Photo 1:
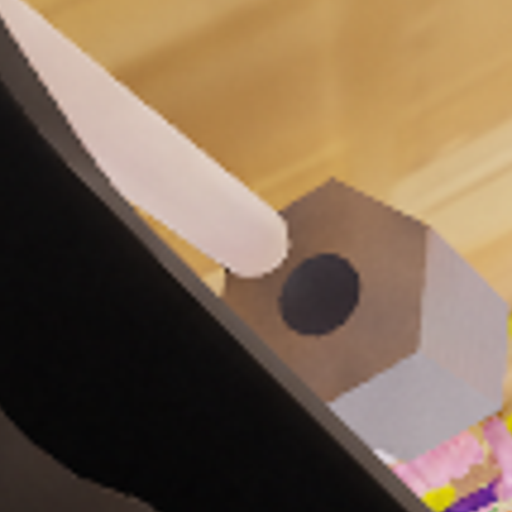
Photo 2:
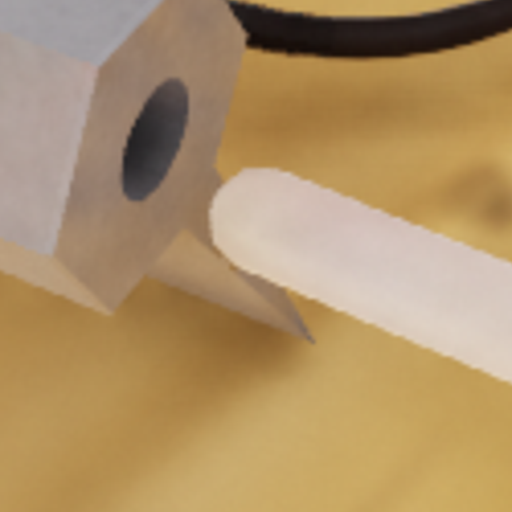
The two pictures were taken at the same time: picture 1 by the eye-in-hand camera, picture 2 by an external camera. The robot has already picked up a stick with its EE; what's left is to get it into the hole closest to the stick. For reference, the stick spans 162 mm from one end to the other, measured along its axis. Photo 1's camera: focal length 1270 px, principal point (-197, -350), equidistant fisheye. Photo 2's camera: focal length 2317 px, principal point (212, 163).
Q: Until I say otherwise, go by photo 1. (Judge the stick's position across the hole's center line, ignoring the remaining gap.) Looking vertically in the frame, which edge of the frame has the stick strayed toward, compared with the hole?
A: The top edge
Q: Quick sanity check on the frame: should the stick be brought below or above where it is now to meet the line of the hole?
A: Below
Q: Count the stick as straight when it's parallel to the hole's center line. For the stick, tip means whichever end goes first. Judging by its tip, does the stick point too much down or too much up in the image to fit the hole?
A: down
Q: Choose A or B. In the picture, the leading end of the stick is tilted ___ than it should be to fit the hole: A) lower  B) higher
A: A
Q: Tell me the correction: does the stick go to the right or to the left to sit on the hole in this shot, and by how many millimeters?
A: To the right, 4 millimeters
